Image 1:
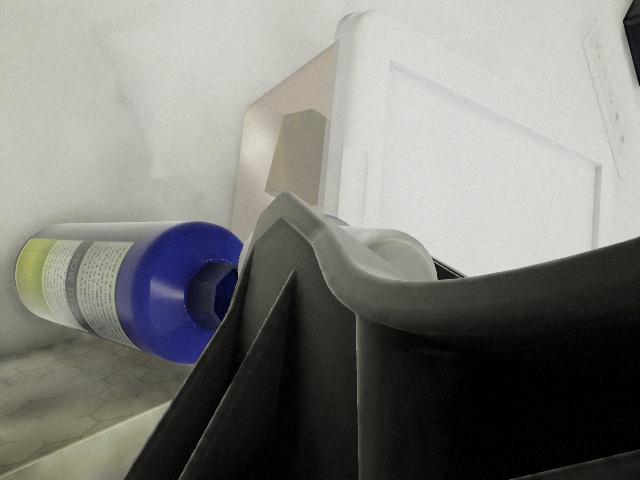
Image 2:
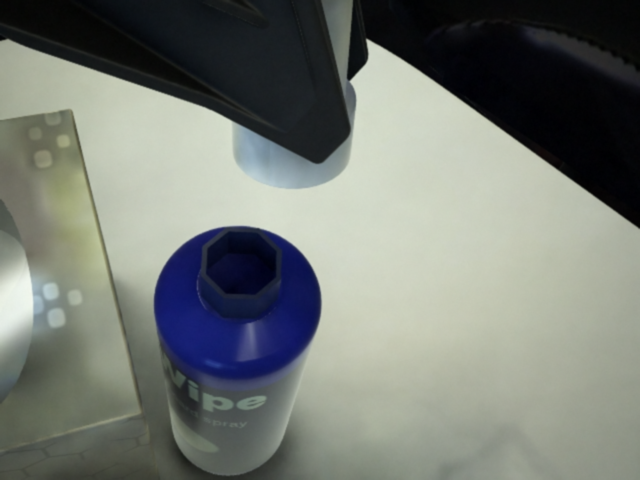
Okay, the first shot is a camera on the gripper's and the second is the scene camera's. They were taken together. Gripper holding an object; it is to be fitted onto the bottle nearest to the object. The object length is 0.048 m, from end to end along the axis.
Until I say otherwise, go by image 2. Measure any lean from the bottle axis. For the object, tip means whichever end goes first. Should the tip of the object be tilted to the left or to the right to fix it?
The tip should be tilted to the left.
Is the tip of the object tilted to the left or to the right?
The tip is tilted to the right.
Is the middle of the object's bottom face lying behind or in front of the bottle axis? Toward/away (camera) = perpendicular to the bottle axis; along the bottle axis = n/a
Behind
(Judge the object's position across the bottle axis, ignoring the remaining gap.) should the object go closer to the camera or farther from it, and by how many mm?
closer to the camera, 13.4 mm
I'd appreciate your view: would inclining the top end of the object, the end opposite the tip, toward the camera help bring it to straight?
Yes
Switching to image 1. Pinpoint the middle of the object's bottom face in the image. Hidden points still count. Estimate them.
[290, 269]
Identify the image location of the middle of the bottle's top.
[240, 299]
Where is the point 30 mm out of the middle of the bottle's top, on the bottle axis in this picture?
[302, 309]
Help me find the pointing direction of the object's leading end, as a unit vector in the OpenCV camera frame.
[-0.46, -0.04, 0.89]
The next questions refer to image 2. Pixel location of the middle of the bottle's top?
[241, 262]
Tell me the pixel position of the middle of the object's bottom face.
[291, 150]
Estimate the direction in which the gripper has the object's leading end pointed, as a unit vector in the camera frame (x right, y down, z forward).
[-0.06, 0.70, 0.71]
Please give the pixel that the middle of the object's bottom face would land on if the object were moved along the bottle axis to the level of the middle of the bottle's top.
[280, 224]
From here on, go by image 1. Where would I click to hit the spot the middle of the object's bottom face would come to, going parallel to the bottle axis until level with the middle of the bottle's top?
[210, 263]
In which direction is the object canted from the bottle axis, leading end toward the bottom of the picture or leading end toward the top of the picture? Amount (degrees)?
4 degrees up
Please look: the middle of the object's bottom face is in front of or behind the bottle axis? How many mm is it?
13.0 mm in front
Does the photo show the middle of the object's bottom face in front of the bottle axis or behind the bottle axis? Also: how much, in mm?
13.0 mm in front
